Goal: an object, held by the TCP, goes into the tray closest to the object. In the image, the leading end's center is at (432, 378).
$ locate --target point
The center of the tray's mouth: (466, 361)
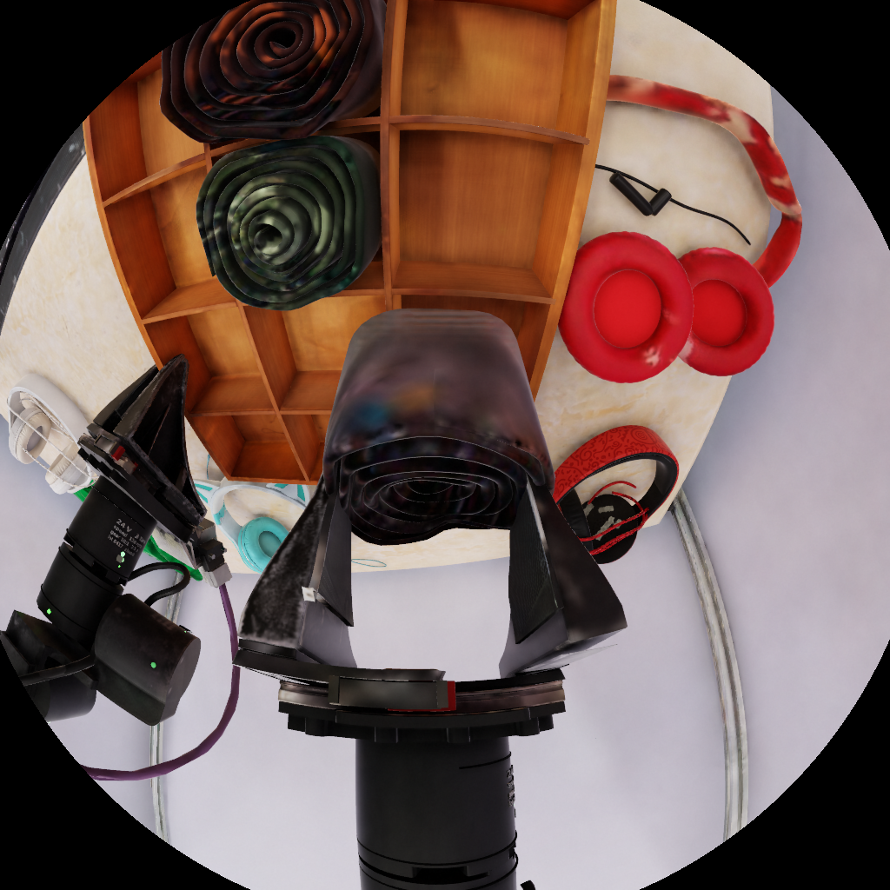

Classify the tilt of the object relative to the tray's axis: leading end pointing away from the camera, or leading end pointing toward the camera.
Toward
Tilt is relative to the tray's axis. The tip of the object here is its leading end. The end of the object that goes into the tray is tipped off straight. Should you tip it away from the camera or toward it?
away
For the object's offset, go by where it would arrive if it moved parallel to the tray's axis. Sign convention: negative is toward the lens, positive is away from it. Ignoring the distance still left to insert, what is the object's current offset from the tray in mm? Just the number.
-9
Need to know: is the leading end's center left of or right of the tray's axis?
Left
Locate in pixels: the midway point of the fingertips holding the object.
(430, 471)
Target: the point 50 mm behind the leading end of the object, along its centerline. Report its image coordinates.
(433, 464)
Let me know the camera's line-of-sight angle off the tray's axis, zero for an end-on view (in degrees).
36 degrees
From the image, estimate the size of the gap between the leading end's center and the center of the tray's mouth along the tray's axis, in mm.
25 mm
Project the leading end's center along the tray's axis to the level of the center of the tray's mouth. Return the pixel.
(432, 350)
